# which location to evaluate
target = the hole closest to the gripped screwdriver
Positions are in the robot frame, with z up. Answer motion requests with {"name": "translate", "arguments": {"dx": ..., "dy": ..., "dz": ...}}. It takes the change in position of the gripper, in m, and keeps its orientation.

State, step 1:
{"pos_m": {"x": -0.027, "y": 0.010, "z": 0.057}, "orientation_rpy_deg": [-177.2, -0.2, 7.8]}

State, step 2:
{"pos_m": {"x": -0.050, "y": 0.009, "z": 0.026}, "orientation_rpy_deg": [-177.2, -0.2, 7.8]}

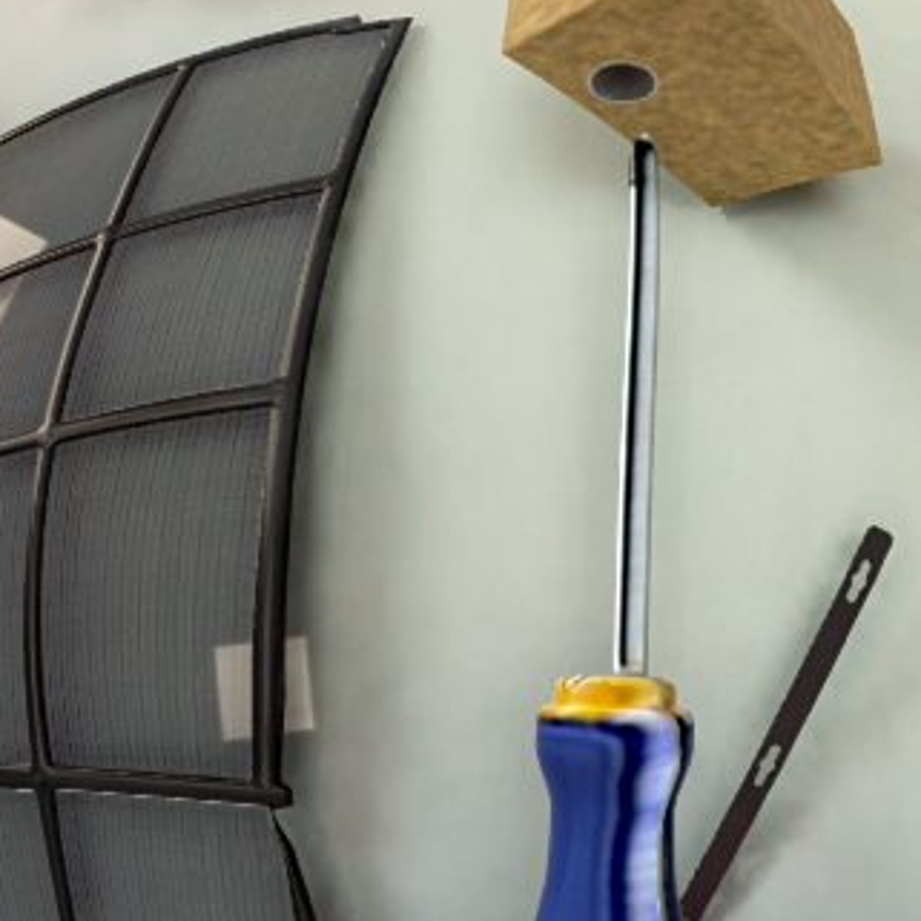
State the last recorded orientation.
[-177.2, -0.2, 7.8]
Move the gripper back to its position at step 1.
{"name": "translate", "arguments": {"dx": 0.023, "dy": 0.001, "dz": 0.031}}
